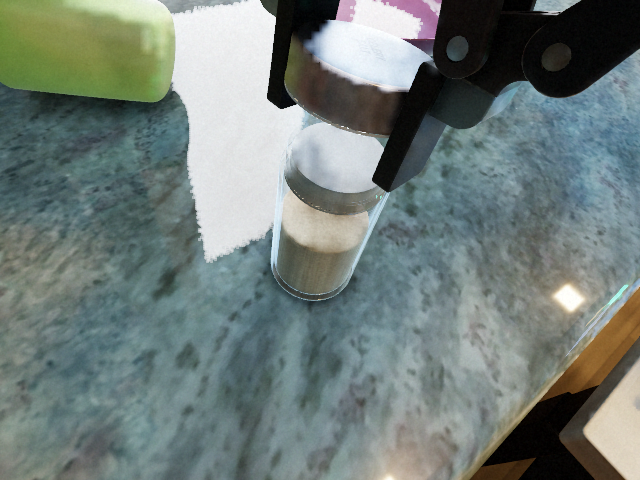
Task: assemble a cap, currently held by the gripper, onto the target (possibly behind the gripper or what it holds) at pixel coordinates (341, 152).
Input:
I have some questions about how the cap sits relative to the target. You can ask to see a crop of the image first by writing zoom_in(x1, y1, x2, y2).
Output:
zoom_in(230, 0, 510, 280)
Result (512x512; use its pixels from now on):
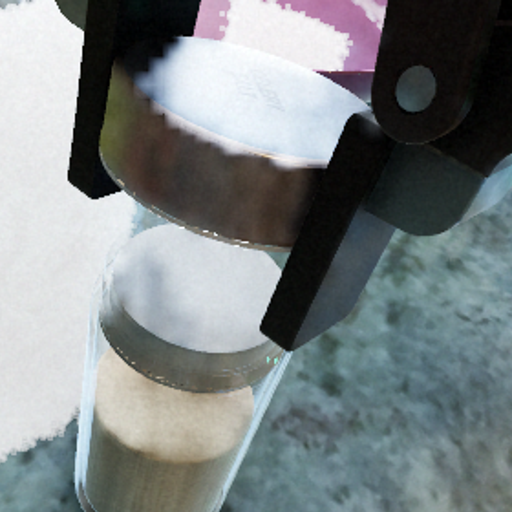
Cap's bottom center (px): [230, 178]
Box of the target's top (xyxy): [104, 212, 299, 355]
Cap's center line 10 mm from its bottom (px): [248, 120]
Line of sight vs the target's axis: 48°
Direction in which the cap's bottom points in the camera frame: [-0.23, 0.67, 0.71]
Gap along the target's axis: 23.5 mm
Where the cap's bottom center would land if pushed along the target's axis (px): [203, 279]
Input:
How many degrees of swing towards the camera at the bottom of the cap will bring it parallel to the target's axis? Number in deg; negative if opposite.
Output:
-10
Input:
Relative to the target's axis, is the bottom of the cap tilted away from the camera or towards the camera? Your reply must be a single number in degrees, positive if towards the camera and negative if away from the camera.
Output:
10
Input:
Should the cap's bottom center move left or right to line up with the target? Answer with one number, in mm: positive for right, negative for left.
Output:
0.1
